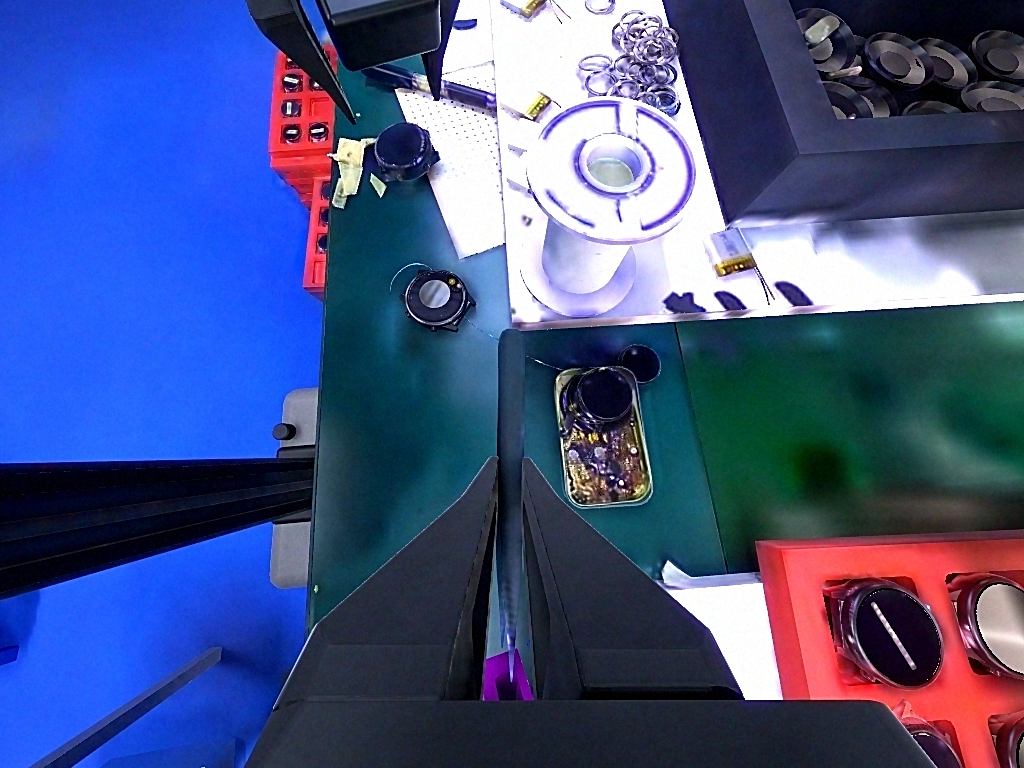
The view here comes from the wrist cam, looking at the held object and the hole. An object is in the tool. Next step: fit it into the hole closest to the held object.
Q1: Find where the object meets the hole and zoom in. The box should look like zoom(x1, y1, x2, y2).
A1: zoom(420, 508, 680, 768)
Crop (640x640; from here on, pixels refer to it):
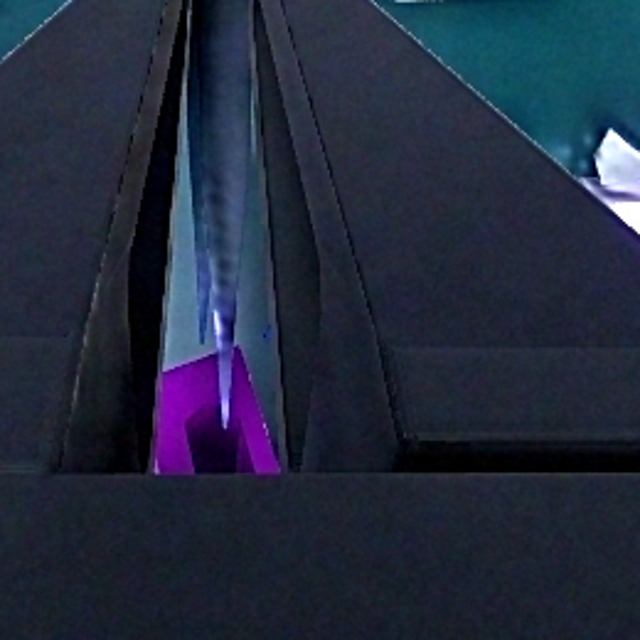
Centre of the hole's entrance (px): [223, 465]
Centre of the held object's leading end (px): [213, 382]
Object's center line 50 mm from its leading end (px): [217, 126]
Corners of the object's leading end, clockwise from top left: [198, 343], [204, 341], [228, 425], [222, 427]
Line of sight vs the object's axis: 36.9°
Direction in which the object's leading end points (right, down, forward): [-0.02, 0.98, 0.19]

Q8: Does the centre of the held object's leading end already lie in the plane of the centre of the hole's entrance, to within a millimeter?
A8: No
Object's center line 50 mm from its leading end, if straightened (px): [222, 154]
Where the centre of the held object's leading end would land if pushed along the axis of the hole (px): [211, 422]

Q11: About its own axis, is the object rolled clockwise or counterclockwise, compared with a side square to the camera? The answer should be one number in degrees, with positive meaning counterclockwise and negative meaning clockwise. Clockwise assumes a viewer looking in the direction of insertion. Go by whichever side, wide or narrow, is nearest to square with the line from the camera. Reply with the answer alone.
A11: 18.1

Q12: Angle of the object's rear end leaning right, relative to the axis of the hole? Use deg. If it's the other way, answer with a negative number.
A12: -1.2

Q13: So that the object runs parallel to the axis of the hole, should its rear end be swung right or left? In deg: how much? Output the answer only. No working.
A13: Right, 1.2°

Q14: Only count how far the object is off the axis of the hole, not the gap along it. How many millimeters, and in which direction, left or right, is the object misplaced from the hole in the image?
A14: 2 mm, left

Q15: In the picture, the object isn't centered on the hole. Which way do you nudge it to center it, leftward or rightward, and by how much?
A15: Rightward, 2 mm

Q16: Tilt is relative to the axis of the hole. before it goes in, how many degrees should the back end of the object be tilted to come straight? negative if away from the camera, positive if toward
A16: +5.9°

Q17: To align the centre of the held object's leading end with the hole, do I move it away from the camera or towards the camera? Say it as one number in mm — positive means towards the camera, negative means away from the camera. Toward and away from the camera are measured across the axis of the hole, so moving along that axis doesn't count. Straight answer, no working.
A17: 6

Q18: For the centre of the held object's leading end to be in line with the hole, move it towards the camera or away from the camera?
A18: Towards
